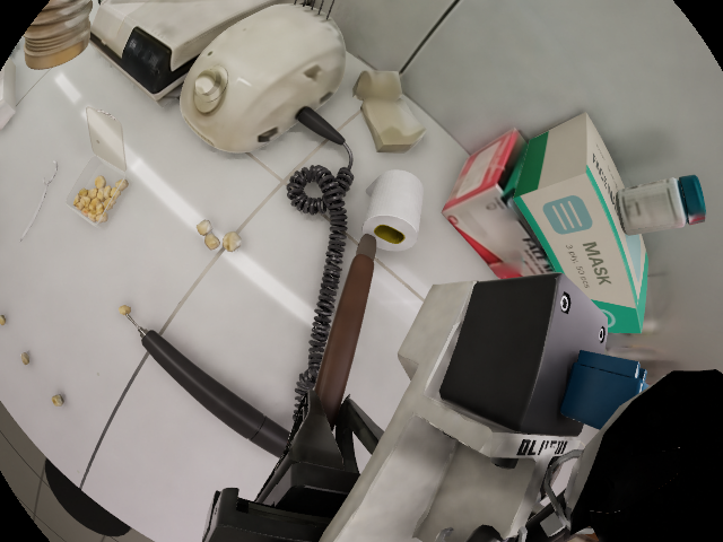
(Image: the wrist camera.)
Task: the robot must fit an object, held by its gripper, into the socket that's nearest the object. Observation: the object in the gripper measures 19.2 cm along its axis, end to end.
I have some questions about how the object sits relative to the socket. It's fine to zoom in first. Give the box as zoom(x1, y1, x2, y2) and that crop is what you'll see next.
zoom(330, 180, 450, 300)
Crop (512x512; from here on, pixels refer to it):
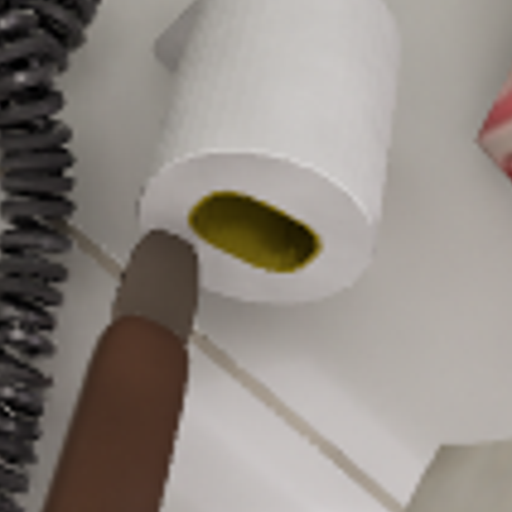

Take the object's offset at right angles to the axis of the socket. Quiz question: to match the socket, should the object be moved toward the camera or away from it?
Toward it

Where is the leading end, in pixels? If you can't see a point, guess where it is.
[175, 235]

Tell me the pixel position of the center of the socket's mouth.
[254, 233]

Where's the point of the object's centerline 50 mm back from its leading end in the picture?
[112, 468]

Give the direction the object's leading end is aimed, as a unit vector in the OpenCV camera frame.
[0.22, -0.82, 0.52]

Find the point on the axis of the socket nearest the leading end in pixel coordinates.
[253, 237]

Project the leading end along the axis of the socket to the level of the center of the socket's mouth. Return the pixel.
[176, 231]

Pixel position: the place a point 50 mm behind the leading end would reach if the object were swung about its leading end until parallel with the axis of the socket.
[112, 471]
